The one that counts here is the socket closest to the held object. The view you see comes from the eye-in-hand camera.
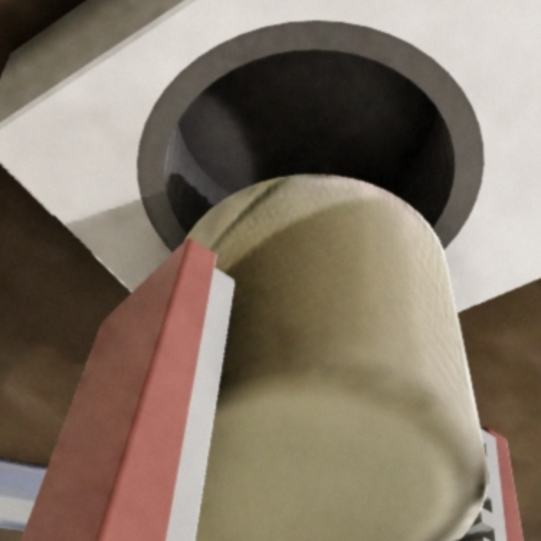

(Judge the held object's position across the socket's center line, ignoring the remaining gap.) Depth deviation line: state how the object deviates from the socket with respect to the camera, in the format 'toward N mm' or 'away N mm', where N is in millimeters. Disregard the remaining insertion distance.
away 14 mm
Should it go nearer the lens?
Yes
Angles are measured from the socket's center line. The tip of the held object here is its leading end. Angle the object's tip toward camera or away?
toward
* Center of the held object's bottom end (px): (309, 283)
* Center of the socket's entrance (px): (308, 181)
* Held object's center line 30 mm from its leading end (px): (312, 446)
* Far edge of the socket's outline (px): (311, 287)
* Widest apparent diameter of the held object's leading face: 272 px
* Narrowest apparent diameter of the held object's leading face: 210 px
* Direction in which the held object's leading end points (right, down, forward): [0.06, -0.66, 0.75]
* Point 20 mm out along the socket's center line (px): (311, 281)
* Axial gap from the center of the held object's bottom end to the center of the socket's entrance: 6 mm
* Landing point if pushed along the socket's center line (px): (308, 257)
